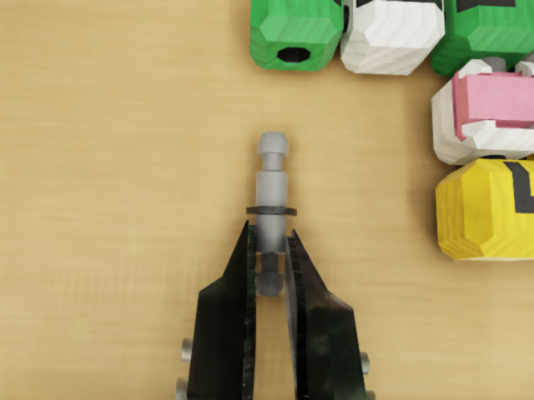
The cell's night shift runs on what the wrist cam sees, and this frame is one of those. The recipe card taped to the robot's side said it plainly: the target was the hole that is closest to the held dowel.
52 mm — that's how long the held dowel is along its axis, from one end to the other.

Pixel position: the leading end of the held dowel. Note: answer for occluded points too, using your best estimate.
(273, 134)
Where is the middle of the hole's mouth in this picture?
(293, 56)
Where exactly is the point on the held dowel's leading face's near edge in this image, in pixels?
(273, 130)
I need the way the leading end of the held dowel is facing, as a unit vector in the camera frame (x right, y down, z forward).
[0.03, -0.99, 0.15]
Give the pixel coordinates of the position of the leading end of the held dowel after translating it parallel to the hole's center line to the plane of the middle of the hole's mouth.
(275, 62)
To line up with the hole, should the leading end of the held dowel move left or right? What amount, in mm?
6 mm right
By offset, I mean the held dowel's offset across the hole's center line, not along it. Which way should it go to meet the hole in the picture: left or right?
Right
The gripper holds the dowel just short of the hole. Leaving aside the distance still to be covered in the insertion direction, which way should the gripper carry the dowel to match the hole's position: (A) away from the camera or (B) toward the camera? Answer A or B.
B
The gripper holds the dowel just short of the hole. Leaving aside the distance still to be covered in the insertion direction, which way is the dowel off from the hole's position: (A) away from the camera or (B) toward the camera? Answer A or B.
A
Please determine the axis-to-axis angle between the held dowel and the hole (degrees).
0
